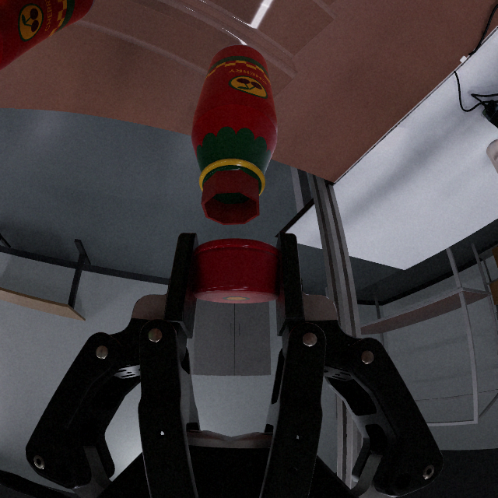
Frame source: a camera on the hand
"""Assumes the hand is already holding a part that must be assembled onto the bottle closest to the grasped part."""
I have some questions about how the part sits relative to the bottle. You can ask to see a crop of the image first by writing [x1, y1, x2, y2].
[160, 150, 350, 340]
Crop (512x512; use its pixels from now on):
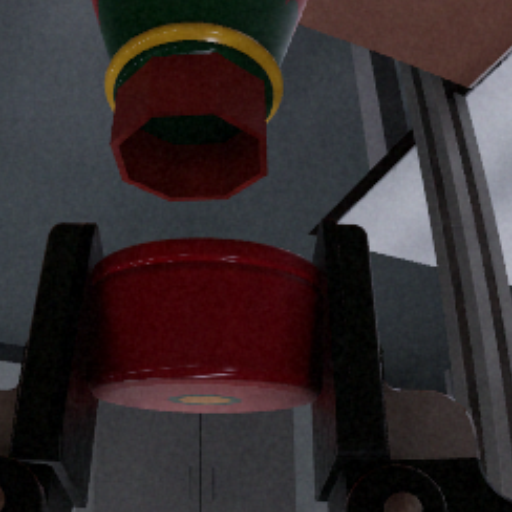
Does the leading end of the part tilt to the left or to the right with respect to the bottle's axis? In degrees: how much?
0 degrees
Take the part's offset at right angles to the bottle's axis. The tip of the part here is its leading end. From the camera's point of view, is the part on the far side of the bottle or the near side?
The near side
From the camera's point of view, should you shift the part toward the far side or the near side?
The far side
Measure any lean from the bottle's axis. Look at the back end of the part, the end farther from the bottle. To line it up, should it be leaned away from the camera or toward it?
Toward it
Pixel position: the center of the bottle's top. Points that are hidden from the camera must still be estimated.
x=190, y=159
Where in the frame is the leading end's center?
x=207, y=278
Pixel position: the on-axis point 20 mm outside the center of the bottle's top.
x=187, y=253
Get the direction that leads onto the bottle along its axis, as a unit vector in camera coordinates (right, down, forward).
[-0.01, -0.89, 0.46]
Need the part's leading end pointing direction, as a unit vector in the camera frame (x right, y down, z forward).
[0.00, -0.94, 0.33]
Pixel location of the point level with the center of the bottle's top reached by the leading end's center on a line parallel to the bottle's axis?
x=209, y=131
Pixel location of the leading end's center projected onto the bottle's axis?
x=186, y=300
